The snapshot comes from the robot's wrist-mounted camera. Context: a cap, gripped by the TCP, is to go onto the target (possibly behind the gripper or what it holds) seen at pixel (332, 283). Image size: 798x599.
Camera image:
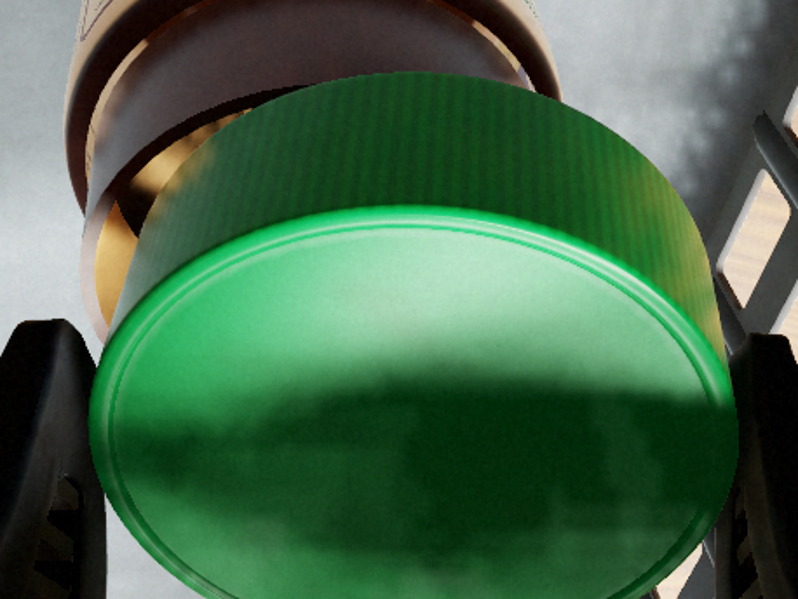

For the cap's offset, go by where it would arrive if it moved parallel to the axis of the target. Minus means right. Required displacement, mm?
10 mm
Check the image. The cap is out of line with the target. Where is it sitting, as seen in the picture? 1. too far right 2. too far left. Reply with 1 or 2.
1
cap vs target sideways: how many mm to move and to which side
10 mm, left
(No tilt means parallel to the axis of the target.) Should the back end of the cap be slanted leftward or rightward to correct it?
It should be slanted rightward.
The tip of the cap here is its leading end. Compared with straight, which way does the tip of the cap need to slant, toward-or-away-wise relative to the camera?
Toward the camera
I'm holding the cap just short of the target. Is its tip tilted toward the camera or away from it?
Away from the camera.
